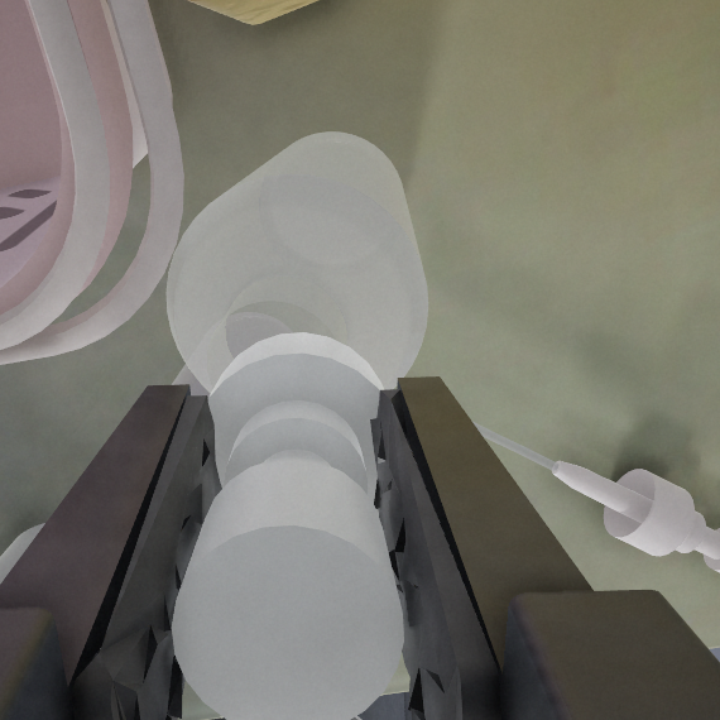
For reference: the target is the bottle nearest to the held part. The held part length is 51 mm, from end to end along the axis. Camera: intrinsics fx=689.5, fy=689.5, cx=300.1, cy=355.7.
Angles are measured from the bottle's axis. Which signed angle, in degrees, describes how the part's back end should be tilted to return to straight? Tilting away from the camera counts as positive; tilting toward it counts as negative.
+10°

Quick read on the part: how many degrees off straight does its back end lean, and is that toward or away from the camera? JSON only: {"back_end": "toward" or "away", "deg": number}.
{"back_end": "toward", "deg": 10}

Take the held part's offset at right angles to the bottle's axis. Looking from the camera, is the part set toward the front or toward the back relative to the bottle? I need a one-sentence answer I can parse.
It is set toward the back.

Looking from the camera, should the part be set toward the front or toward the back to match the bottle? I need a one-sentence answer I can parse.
It should be set toward the front.

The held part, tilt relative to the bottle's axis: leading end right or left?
Left

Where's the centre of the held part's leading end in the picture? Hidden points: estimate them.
(299, 420)

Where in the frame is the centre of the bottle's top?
(286, 333)

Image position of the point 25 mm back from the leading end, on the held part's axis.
(293, 496)

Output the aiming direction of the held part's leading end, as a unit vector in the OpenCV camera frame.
[0.02, -0.23, 0.97]

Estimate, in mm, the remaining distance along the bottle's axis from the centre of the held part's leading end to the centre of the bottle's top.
15.4 mm

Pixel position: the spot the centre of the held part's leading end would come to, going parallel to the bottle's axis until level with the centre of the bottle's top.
(309, 376)
